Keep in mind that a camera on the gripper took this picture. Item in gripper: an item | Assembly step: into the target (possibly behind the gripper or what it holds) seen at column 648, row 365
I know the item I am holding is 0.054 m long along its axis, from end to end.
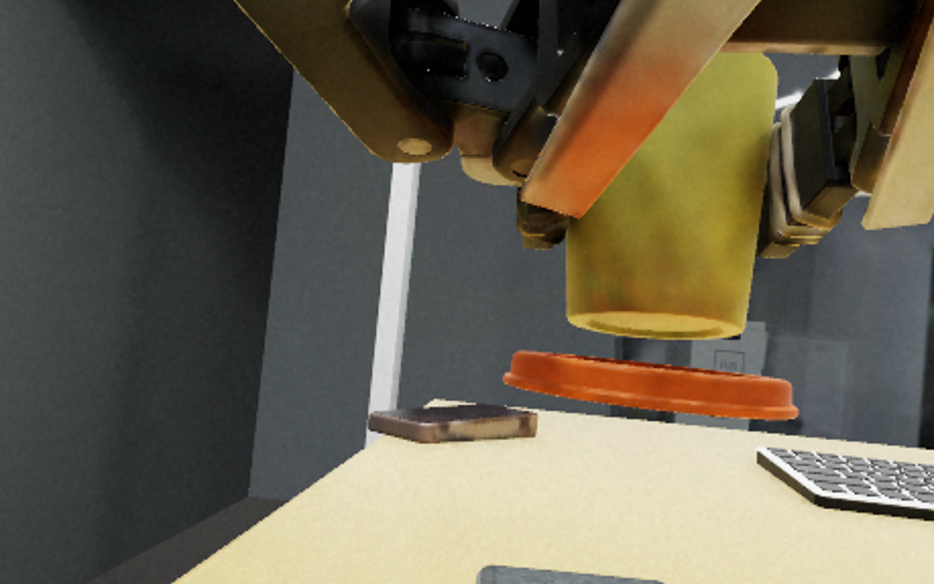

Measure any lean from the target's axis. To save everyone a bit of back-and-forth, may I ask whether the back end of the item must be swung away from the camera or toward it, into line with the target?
Toward

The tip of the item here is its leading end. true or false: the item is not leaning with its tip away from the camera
true
